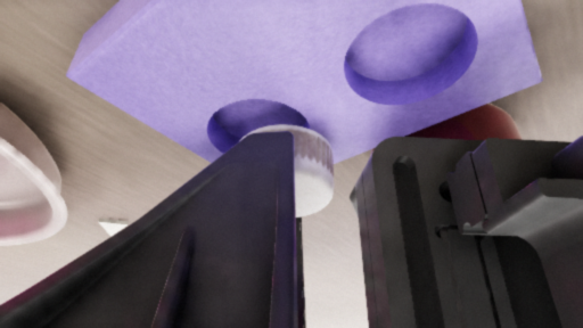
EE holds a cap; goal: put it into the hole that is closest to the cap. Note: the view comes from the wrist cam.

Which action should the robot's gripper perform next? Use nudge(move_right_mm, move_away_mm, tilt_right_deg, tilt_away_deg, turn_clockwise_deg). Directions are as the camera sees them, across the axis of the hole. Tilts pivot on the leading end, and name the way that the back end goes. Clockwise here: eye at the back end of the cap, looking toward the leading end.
nudge(-7.7, -7.0, 1, 0, 0)
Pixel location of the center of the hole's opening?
x=259, y=134
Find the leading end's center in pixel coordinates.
x=284, y=155
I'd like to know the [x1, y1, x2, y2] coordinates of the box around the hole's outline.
[206, 99, 310, 163]
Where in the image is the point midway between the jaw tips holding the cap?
x=276, y=167
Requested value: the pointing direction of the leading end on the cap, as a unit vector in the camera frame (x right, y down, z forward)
[0.01, -0.83, 0.56]
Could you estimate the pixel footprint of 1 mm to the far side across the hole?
2.1
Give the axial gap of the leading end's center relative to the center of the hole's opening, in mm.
2.3 mm
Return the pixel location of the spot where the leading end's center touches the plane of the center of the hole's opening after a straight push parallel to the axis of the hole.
x=284, y=149
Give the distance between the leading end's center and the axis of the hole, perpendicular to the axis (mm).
10.4 mm
